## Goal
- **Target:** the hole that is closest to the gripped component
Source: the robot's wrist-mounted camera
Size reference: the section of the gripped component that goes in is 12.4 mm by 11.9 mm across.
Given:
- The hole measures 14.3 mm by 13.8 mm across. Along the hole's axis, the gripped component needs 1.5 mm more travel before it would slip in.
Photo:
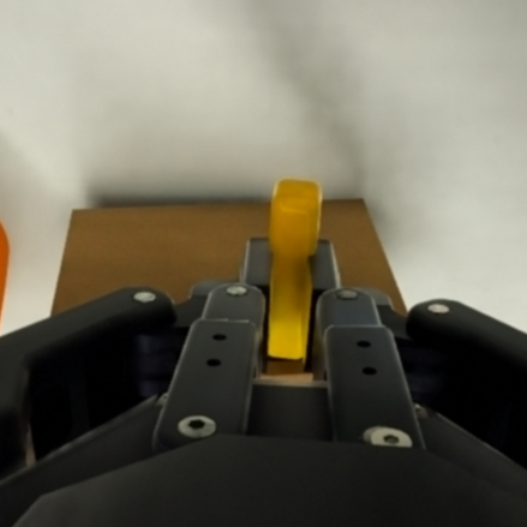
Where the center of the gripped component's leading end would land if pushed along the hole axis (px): [285, 351]
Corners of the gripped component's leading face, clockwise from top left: [269, 333], [306, 337], [303, 363], [265, 359]
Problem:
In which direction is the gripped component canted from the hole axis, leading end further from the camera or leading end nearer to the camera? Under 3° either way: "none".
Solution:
none
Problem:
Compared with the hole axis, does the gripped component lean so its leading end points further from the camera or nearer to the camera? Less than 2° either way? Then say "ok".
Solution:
ok
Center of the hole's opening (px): [284, 345]
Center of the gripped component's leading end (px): [286, 348]
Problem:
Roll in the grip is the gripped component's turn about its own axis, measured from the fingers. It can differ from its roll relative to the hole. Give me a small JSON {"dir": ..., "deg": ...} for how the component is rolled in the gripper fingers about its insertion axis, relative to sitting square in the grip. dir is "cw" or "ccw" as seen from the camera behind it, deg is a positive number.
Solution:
{"dir": "cw", "deg": 5}
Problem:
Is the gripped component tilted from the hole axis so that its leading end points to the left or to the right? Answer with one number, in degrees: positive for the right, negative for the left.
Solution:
-1
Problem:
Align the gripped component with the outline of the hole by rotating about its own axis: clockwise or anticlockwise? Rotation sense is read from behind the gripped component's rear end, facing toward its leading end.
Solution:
Anticlockwise
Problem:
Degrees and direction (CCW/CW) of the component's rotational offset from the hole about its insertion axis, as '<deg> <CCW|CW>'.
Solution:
13 CW
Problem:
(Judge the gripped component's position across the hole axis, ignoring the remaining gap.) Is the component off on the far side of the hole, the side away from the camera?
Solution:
No
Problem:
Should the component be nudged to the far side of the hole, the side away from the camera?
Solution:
Yes
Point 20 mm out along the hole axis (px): [287, 291]
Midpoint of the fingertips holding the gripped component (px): [290, 271]
